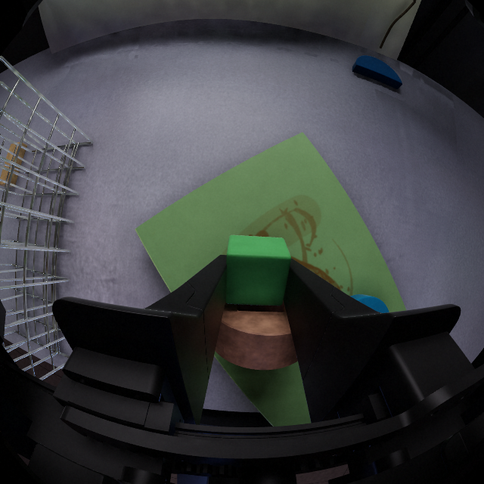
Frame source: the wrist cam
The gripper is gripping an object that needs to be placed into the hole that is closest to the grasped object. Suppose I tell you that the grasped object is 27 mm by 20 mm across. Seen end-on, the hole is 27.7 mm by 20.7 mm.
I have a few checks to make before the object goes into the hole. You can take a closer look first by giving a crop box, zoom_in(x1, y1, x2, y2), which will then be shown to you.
zoom_in(190, 220, 320, 350)
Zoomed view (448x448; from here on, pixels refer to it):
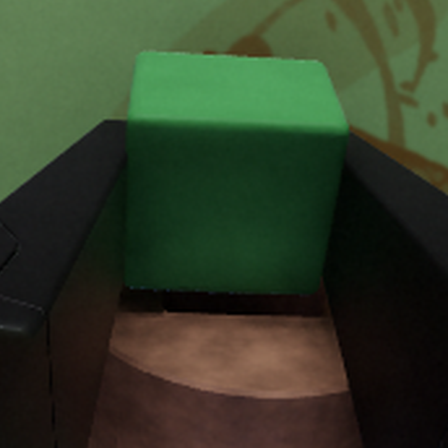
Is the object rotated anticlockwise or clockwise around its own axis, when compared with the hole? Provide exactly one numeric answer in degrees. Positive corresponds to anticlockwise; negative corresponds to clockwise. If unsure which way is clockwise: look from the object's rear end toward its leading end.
0
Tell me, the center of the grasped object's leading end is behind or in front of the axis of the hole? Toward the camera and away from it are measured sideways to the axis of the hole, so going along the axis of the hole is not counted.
in front
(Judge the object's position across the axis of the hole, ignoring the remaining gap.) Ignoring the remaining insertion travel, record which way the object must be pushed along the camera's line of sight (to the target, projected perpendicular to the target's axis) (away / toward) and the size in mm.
Away, 3.5 mm
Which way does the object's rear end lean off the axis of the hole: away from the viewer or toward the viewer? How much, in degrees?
11 degrees toward
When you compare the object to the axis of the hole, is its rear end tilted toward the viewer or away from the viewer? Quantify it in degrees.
11 degrees toward
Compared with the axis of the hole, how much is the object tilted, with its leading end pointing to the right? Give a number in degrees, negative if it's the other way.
-1
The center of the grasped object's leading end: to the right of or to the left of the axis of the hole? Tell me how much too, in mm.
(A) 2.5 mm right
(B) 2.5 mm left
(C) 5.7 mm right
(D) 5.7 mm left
D
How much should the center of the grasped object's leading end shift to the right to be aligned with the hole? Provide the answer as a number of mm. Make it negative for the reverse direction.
5.7
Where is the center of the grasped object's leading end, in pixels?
[218, 251]
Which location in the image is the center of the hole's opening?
[253, 280]
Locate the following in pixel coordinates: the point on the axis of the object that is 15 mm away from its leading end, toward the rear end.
[228, 163]
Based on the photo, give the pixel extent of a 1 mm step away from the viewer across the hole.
3.1
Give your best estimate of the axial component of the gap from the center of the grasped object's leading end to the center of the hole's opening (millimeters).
6.2
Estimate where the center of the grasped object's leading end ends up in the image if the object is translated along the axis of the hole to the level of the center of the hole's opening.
[215, 288]
